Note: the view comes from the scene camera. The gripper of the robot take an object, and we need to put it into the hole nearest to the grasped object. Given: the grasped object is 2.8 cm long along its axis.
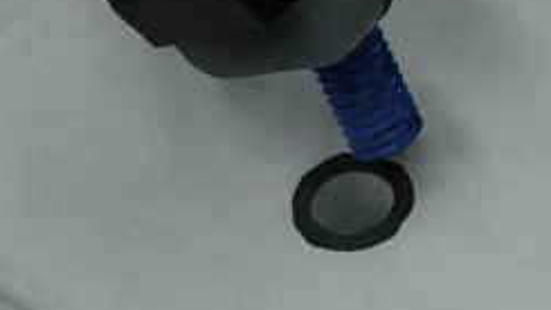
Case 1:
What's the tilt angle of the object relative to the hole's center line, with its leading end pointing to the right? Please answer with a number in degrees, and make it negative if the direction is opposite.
11
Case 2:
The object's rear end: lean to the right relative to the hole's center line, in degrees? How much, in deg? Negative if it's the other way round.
-11
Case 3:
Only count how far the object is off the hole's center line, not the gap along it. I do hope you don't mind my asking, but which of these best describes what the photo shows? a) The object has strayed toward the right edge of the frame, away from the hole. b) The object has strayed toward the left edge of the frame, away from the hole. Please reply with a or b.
a
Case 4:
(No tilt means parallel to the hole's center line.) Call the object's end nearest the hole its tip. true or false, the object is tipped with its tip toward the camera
true
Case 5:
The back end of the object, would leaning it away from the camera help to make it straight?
No
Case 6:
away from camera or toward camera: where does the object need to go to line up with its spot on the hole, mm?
toward camera, 4 mm
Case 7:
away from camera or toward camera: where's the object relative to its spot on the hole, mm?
away from camera, 4 mm
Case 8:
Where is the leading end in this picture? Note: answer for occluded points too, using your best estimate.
(388, 139)
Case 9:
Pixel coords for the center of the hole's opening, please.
(350, 198)
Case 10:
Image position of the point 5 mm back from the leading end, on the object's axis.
(368, 99)
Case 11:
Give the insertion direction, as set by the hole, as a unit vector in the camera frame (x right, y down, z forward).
[0.28, 0.78, 0.55]
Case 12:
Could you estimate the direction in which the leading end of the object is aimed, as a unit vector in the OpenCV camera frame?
[0.45, 0.87, 0.19]
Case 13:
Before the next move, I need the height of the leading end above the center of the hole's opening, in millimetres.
3 mm
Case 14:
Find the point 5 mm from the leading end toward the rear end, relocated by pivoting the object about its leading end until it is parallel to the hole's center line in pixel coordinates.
(380, 105)
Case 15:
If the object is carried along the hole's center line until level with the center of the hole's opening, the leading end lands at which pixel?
(393, 161)
